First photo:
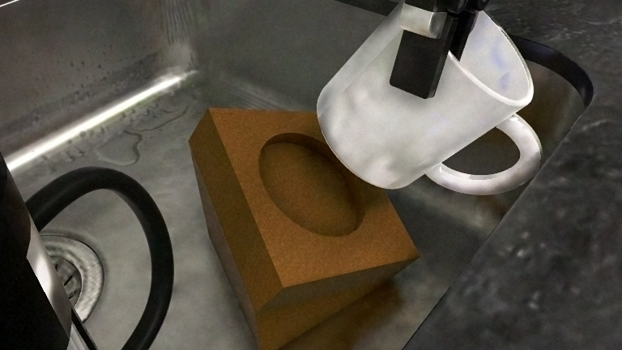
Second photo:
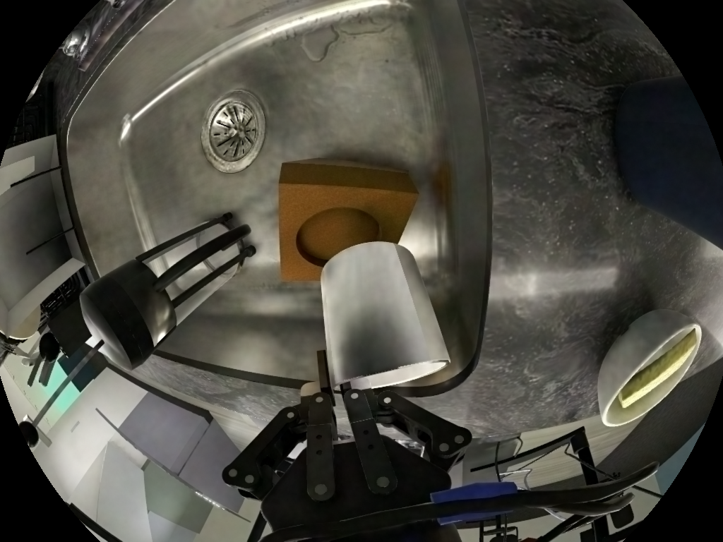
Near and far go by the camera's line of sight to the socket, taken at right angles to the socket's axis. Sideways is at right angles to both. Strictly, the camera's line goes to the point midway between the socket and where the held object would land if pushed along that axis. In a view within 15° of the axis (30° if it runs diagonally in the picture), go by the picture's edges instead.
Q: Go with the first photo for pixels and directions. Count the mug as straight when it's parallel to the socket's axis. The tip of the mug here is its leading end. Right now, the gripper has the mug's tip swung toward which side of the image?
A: Left

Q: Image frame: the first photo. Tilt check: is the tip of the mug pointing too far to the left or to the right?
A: left

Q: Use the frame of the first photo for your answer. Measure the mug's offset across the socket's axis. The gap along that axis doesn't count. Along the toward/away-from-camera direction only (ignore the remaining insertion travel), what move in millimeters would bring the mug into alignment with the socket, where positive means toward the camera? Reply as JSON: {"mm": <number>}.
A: {"mm": 19.2}

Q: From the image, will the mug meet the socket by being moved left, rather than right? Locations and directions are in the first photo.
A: Yes
